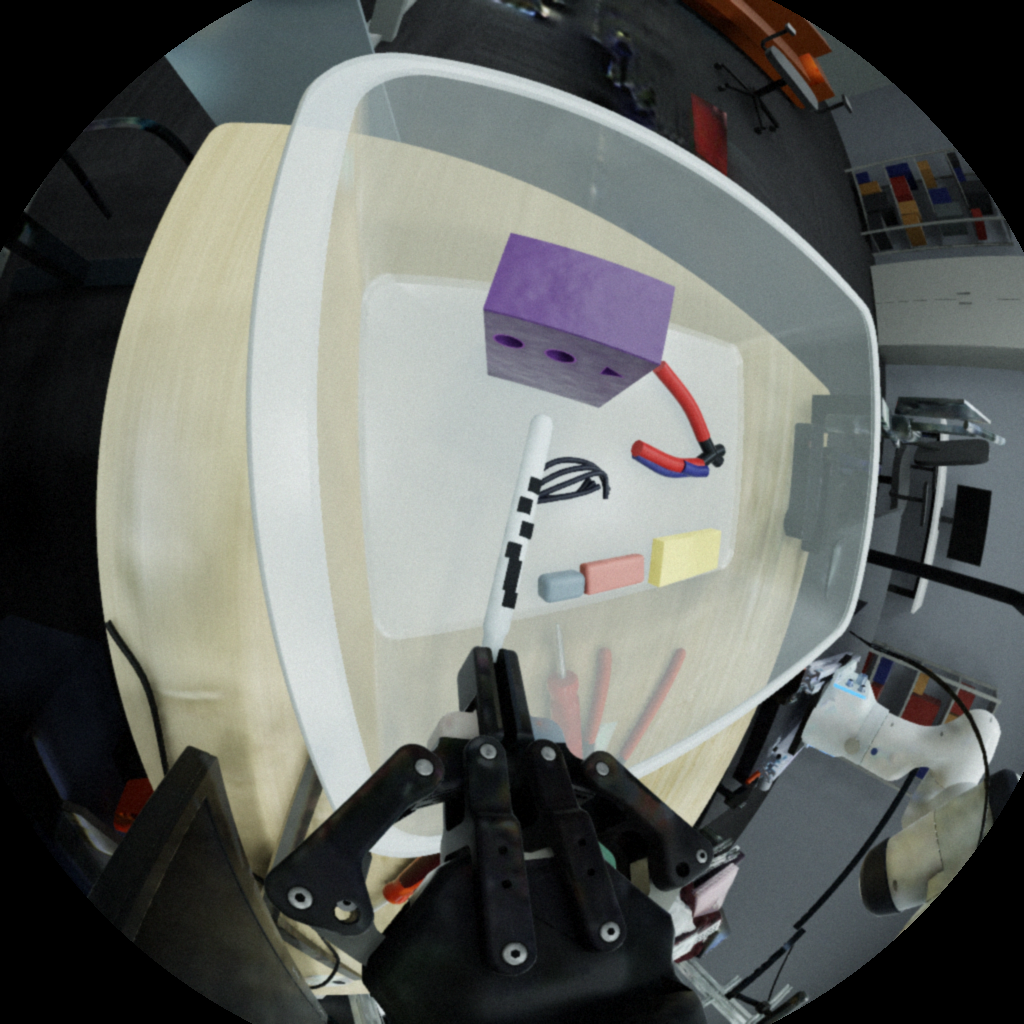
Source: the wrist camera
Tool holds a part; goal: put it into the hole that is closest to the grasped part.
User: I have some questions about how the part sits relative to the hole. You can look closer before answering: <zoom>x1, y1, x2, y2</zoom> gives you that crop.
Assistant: <zoom>400, 340, 630, 570</zoom>
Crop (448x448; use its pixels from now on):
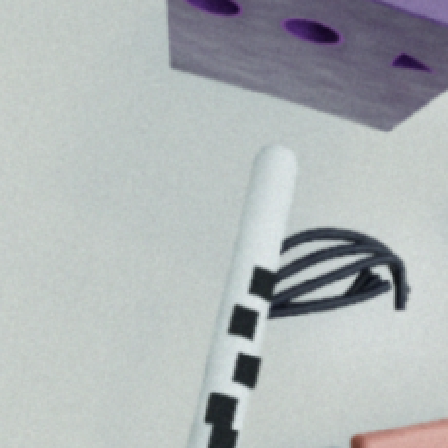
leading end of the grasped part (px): (277,154)
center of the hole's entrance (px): (312,31)
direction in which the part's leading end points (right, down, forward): [0.22, -0.94, 0.26]
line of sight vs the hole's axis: 70°
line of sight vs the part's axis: 61°
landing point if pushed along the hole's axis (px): (311,35)
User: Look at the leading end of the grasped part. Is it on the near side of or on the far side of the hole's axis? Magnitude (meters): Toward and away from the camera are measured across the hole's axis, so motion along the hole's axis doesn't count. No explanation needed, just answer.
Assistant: 0.002 m to the far side
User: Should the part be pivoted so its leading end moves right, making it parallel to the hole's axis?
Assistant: yes
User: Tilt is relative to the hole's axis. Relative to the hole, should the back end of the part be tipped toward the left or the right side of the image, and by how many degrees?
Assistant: Toward the left side, 3 degrees
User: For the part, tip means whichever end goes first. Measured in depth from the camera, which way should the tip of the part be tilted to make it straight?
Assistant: Toward the camera
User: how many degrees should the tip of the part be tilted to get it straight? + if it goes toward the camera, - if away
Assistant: +18°
